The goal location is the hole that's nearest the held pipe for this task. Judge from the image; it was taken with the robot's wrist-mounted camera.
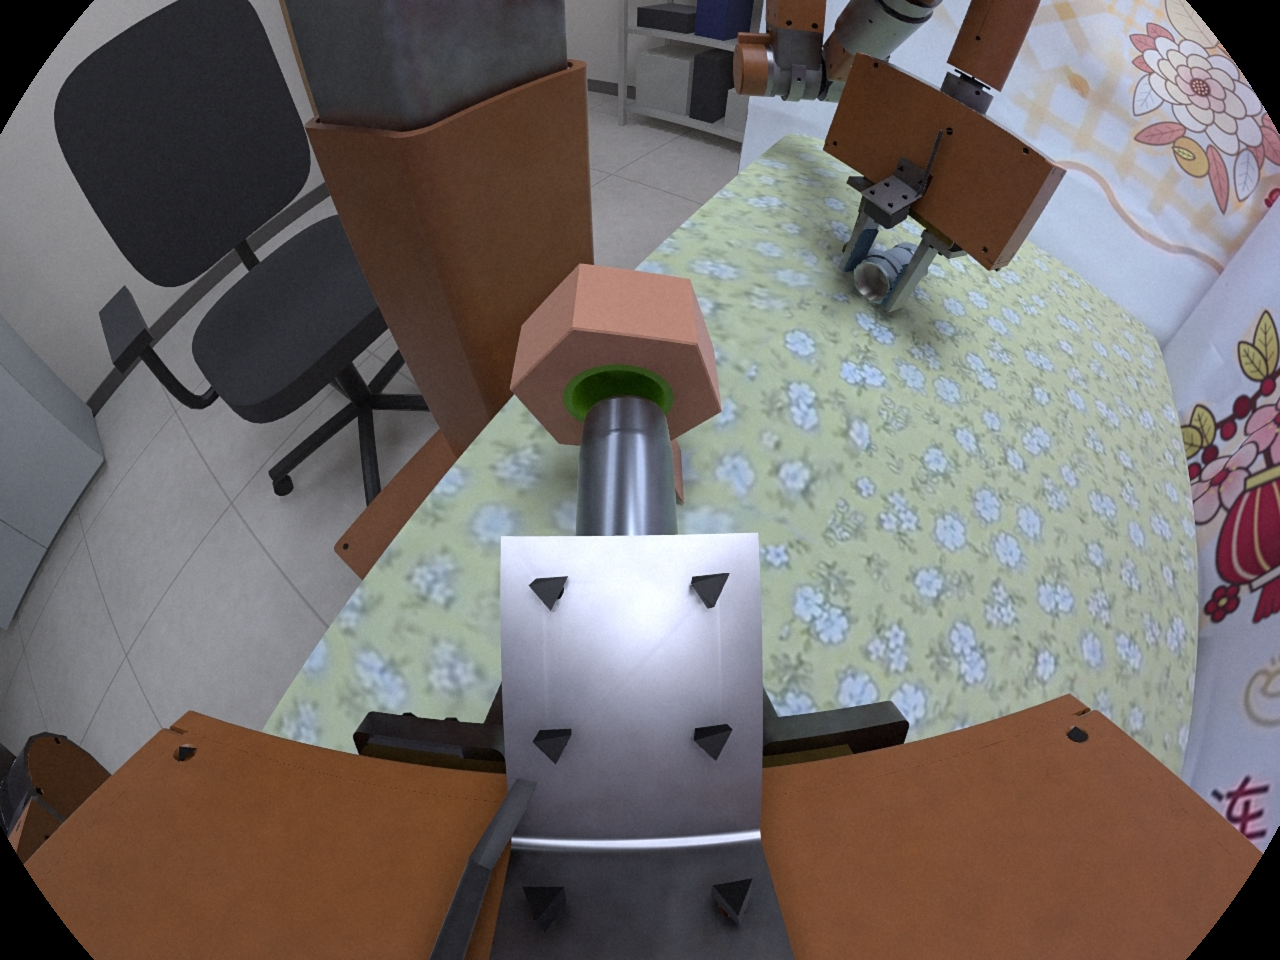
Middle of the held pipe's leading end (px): x=625, y=419
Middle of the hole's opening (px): x=618, y=400
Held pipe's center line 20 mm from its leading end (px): x=625, y=466
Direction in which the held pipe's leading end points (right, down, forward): [-0.02, -0.87, 0.50]
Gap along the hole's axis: 13.1 mm
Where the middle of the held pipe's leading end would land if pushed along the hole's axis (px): x=625, y=391
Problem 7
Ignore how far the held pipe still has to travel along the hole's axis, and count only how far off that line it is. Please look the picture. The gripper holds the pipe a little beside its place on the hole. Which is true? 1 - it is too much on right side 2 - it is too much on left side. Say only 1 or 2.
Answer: 1
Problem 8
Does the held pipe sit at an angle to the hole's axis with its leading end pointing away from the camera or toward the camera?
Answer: Away
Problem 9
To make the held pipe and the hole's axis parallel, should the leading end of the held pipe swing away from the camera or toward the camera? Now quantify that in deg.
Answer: Toward, 2°
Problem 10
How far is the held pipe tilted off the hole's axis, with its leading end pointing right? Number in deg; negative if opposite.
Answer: -1
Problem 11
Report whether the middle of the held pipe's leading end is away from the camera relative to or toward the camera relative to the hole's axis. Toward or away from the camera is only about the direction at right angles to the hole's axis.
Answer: Toward
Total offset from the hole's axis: 6.6 mm
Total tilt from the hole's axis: 2°
